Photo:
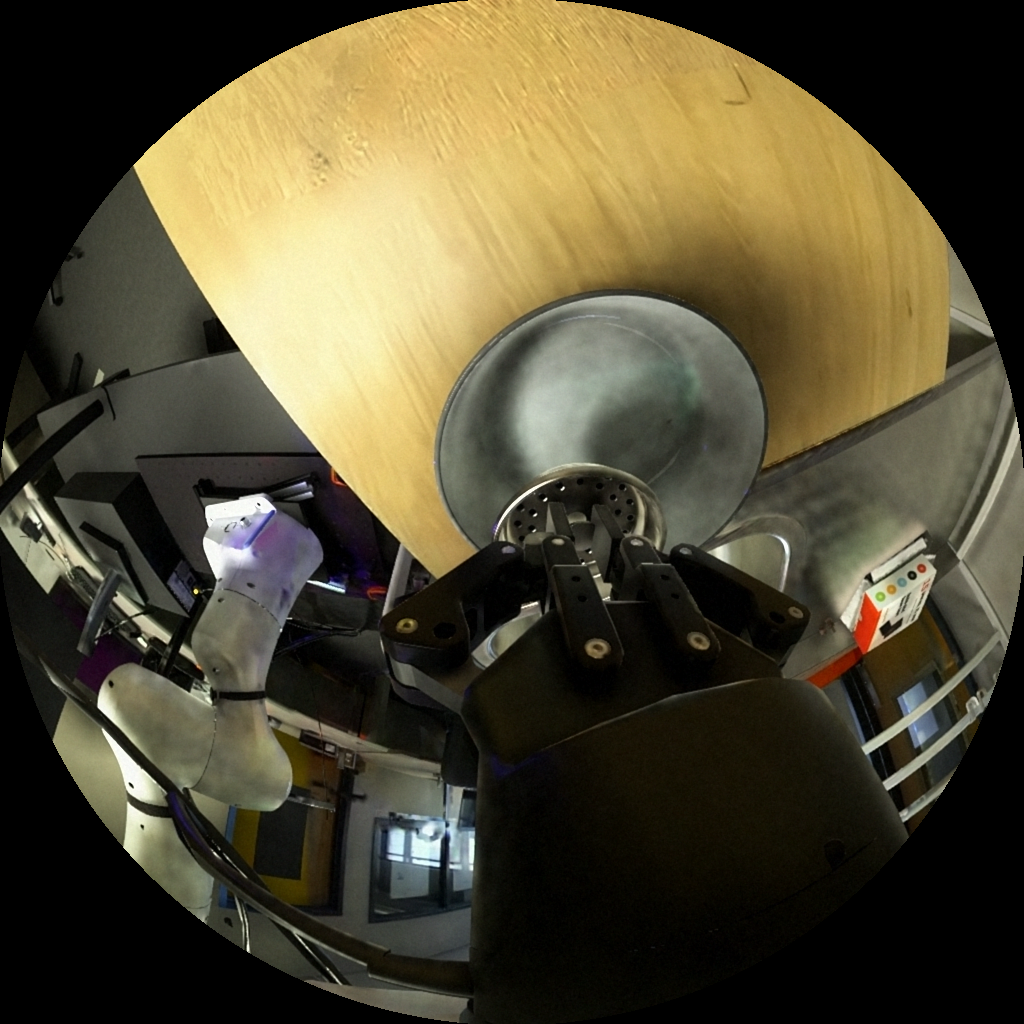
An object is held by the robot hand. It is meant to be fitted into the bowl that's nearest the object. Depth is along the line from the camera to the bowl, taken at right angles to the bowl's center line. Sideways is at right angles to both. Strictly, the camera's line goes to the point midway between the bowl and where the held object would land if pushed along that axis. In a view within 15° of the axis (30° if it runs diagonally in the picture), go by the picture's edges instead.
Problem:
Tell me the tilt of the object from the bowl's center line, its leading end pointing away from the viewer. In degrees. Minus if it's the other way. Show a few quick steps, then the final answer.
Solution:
Leading end at [574, 519]
20 mm back along its center line: [580, 545]
If it were straight, that would be at [581, 548]
The difference has a component of 2.7 px toward the viewer
At about 1.48 px/mm, that's 2.7 / 1.48 = 1.8 mm
Its rear end leans asin(1.8 / 20) = 5° that way, so its leading end points away from the viewer
Answer: 5

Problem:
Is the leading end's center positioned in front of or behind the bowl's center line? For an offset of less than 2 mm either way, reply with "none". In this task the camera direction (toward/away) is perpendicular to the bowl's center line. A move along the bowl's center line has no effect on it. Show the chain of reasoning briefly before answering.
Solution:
Leading end at [574, 519], bowl at [618, 476]
Gap along the axis ≈ 6.5 mm
Pushed straight in, it lands at [572, 511]
Its miss has a component of 18.6 px away from the viewer
Scale that way ≈ 1.53 px/mm
Offset = 18.6 / 1.53 = 12.2 mm
Answer: behind

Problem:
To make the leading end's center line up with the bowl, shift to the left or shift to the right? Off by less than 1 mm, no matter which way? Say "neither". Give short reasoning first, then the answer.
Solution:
Leading end at [574, 519], bowl at [618, 476]
Gap along the axis ≈ 6.5 mm
Pushed straight in, it lands at [572, 511]
Its miss has a component of 54.7 px to the left
Scale that way ≈ 1.97 px/mm
Offset = 54.7 / 1.97 = 27.8 mm
Answer: right

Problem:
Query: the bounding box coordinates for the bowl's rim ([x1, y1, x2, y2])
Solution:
[440, 296, 765, 585]

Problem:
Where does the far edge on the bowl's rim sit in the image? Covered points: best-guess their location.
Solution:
[643, 577]

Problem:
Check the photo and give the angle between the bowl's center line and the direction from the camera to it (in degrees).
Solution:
38°
